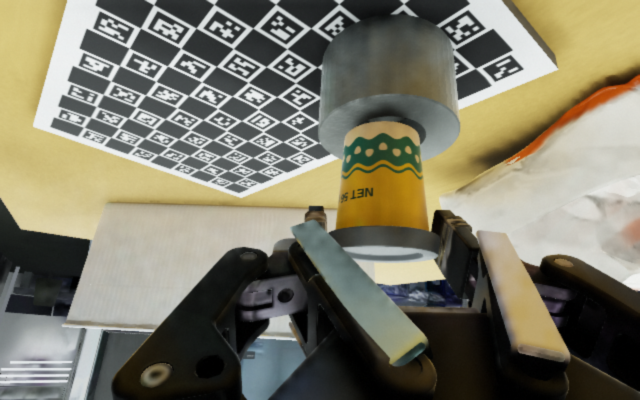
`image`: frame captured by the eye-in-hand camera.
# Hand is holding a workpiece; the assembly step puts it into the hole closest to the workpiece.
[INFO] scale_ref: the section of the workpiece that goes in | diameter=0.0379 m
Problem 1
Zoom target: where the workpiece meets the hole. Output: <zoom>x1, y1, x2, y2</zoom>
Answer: <zoom>270, 50, 520, 300</zoom>
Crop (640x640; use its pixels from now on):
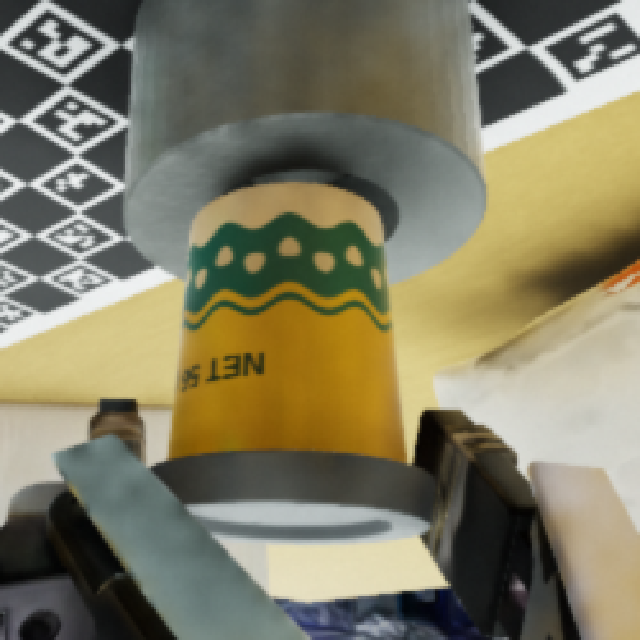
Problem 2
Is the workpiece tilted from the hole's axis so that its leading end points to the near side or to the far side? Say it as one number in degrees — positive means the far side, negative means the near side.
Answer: -4
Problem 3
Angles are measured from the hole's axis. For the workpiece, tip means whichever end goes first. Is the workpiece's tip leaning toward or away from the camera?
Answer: It's leaning toward the camera.
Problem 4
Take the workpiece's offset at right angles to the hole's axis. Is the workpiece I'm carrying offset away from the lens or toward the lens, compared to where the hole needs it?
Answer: It's offset toward the lens.
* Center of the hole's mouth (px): [298, 224]
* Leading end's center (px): [284, 227]
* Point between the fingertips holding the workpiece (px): [276, 450]
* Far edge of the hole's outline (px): [298, 270]
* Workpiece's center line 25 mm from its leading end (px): [284, 352]
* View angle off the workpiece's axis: 63°
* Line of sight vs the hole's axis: 60°
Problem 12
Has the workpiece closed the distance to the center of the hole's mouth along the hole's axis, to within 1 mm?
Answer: No
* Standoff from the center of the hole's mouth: 6.0 mm
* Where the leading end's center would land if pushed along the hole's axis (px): [284, 200]
